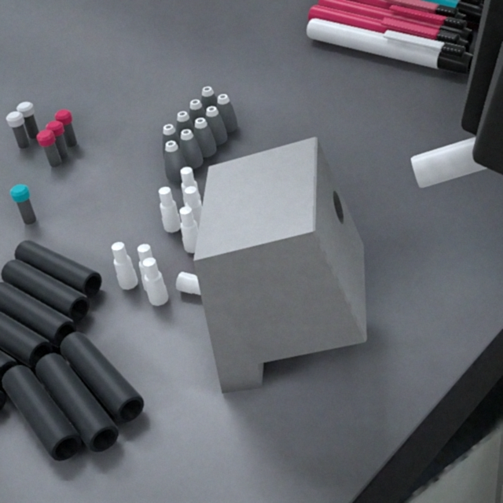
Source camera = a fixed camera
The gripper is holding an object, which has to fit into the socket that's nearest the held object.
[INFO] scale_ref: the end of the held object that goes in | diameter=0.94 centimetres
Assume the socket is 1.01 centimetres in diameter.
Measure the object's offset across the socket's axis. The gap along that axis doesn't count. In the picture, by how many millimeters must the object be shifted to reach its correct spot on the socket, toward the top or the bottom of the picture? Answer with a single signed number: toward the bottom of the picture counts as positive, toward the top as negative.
+4.2 mm
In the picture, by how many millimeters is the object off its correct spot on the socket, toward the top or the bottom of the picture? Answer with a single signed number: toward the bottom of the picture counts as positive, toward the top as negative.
-4.2 mm
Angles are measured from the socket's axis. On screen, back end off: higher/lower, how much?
Higher, 2.7°
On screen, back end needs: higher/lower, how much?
Lower, 2.7°
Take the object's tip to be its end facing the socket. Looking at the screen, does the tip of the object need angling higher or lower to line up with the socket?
Higher
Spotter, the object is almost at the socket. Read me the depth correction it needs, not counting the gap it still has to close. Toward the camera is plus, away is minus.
+7.1 mm
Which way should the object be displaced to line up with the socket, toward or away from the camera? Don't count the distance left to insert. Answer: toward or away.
toward
